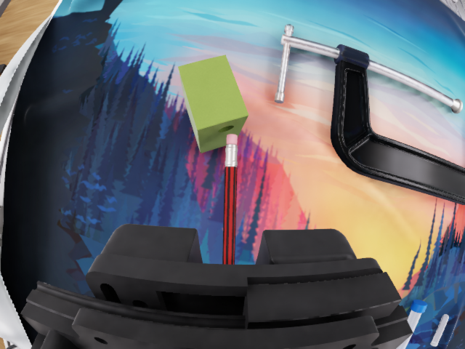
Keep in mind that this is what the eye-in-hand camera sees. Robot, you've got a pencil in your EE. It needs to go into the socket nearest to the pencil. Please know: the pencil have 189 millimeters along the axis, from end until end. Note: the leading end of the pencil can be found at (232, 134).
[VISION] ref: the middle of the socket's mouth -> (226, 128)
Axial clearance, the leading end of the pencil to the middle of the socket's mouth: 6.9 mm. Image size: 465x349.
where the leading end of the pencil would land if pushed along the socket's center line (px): (228, 125)

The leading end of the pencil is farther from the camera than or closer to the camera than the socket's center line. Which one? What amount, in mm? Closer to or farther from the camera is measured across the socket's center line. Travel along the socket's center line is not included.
Hard to tell from this view: probably between 9 mm closer and 3 mm farther. I'd look again from closer, or from another side.
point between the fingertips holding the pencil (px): (227, 270)
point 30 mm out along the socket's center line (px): (239, 169)
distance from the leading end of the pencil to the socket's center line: 6 mm
